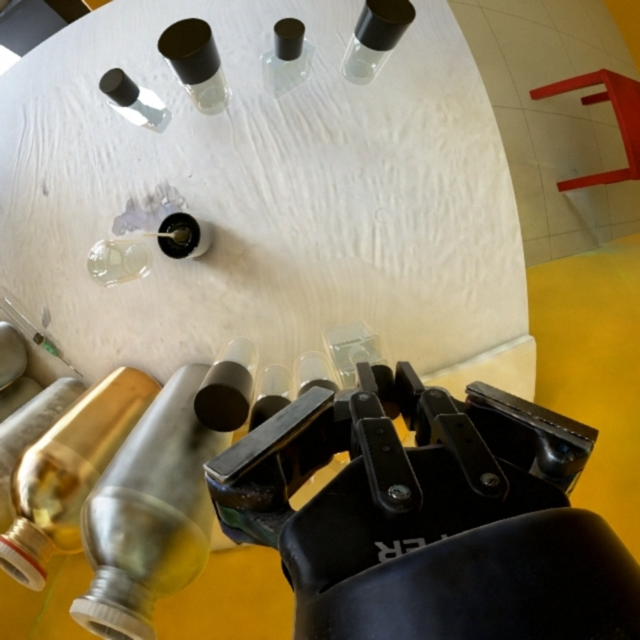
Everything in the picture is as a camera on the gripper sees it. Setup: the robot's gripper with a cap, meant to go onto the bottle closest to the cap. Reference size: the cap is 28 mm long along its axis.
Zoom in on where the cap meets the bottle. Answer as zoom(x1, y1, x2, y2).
zoom(330, 330, 430, 430)
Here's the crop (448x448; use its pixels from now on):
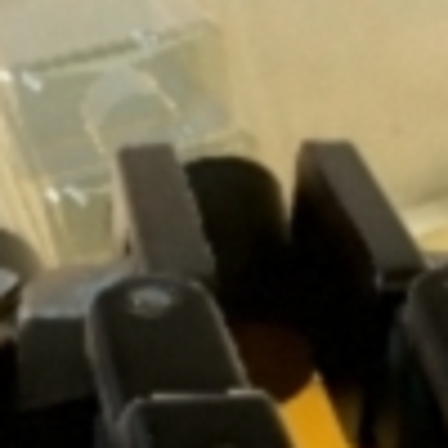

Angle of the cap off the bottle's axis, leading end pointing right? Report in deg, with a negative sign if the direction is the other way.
6

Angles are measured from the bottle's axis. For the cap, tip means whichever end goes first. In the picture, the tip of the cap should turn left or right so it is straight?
left

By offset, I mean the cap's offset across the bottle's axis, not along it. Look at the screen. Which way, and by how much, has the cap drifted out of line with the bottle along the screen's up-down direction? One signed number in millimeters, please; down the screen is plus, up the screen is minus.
+2 mm

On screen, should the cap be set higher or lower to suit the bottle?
higher

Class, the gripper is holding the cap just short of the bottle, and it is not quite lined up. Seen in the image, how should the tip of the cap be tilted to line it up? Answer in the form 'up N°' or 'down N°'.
down 22°

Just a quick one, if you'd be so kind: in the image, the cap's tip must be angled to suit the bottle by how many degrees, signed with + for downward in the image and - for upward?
+22°

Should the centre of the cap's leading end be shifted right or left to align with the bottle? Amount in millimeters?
4 mm left

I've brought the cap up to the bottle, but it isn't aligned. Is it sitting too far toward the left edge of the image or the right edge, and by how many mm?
The right edge, 4 mm

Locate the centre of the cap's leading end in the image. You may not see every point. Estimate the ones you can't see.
(212, 208)

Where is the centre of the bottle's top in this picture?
(140, 133)

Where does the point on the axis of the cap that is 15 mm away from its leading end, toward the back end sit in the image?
(227, 294)

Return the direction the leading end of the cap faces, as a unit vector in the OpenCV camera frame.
[0.00, -0.58, 0.81]

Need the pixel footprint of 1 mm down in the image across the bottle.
6.4

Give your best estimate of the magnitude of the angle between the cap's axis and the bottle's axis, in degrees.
23
